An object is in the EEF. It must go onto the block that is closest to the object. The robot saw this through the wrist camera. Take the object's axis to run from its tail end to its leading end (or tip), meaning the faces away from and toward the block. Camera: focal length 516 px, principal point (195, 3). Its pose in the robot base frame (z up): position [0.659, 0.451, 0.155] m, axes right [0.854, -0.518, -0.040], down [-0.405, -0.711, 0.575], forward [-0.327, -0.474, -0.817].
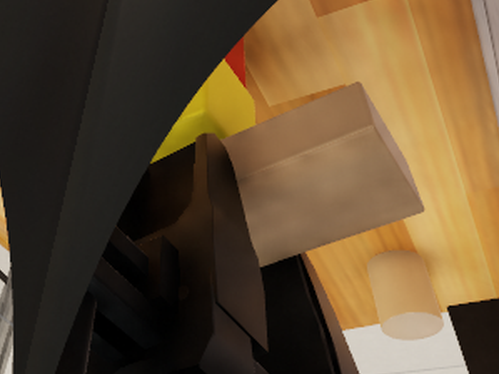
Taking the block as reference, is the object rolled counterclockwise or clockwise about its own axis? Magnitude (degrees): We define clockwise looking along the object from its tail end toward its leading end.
Counterclockwise, 1°
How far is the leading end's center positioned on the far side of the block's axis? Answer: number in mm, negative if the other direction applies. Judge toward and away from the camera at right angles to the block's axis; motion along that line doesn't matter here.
1.8
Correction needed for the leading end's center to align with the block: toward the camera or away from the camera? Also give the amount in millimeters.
Toward, 1.8 mm
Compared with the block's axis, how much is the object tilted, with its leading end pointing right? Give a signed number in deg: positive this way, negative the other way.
0
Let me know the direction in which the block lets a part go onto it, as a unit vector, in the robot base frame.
[0.00, 0.00, -1.00]
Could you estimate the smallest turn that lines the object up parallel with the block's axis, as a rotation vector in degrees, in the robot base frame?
[4, -3, 0]
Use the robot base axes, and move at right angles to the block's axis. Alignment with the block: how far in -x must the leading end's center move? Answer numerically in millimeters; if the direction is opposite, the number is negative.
6.2
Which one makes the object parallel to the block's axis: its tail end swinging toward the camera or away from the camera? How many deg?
Away, 5°
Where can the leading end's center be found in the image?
(215, 189)
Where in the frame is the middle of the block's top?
(183, 164)
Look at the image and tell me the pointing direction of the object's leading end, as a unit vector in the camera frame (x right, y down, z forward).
[0.03, -0.50, 0.86]
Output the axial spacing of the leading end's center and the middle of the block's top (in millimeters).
5.6 mm
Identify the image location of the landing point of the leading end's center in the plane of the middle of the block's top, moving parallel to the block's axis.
(216, 170)
